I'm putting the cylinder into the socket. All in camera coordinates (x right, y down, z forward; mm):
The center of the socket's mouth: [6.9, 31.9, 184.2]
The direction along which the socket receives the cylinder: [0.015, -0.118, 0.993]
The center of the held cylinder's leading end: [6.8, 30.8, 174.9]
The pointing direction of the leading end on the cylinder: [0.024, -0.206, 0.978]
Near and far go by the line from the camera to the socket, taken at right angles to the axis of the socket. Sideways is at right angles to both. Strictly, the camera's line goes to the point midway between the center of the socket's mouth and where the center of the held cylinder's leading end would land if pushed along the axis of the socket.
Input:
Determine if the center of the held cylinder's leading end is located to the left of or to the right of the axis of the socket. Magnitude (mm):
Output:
0.2 mm right

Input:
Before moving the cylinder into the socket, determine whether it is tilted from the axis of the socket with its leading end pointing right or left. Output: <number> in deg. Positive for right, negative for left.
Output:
1

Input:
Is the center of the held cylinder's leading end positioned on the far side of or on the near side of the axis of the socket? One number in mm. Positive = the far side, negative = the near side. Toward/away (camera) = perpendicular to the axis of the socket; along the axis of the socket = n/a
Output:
-2.2

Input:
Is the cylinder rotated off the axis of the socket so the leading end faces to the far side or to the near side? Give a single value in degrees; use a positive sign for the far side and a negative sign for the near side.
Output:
-5
